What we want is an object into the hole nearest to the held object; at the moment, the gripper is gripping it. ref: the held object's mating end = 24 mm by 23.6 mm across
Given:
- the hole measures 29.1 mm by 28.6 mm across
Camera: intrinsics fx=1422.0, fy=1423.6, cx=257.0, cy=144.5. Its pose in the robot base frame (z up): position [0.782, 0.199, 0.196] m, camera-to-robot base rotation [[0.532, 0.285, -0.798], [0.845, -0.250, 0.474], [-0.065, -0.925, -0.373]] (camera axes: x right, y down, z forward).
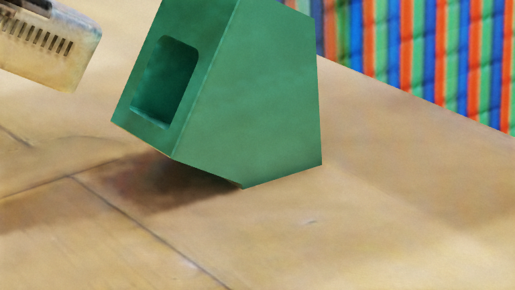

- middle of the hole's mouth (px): (164, 80)
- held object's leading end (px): (86, 57)
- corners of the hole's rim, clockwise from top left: (161, 32), (202, 51), (167, 131), (128, 108)
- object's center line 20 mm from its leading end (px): (34, 37)
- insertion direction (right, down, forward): [0.75, 0.29, 0.60]
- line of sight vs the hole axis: 58°
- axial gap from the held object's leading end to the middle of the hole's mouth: 31.8 mm
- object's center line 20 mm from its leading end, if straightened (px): (34, 37)
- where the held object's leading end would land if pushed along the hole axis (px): (162, 88)

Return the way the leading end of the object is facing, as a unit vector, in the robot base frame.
[-0.01, 0.84, -0.54]

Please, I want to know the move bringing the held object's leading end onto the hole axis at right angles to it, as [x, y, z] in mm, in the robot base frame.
[-0.9, 1.3, 2.1]

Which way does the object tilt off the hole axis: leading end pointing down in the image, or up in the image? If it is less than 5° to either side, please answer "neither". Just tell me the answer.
neither

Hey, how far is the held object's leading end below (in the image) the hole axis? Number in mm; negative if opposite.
+2.5

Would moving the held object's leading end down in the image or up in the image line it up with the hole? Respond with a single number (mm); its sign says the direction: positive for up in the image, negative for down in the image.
+2.5

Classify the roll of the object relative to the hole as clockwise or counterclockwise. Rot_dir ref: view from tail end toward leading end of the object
clockwise

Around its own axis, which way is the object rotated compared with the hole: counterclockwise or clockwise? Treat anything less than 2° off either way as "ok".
clockwise

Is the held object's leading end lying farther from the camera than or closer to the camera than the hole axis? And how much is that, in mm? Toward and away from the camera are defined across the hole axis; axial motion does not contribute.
0.8 mm closer

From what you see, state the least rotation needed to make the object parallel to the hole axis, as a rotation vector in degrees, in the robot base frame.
[0, 0, 0]
